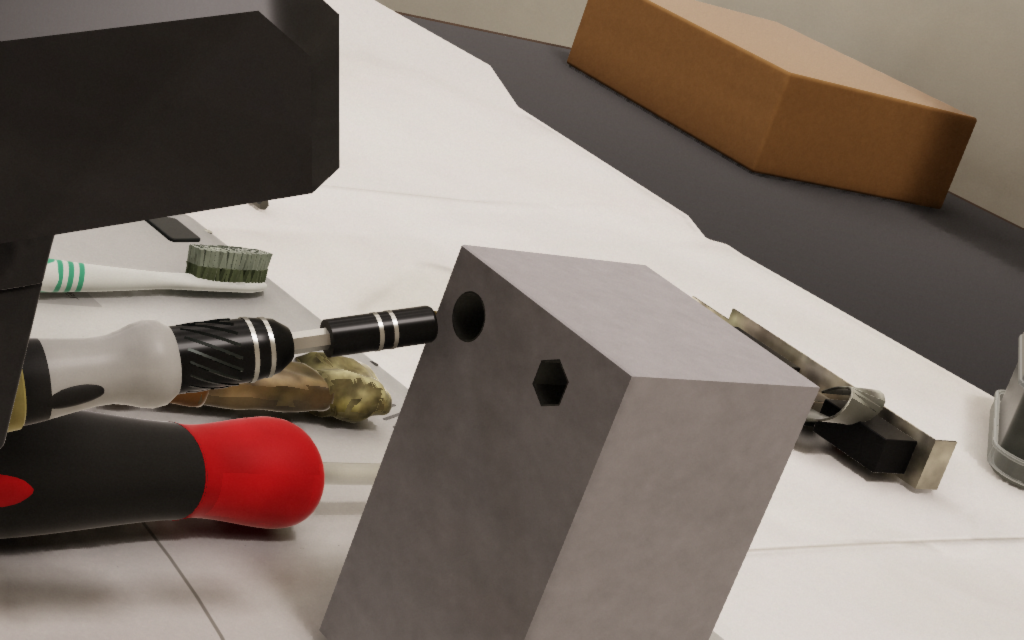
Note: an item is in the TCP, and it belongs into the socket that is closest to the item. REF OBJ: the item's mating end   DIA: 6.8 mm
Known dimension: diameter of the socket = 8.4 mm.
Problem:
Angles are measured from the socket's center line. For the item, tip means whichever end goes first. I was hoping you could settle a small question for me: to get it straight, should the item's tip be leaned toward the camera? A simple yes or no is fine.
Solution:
No

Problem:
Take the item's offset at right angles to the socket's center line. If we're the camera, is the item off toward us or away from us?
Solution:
away from us

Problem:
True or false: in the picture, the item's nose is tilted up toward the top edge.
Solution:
True

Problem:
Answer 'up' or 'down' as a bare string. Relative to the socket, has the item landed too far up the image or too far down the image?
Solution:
down
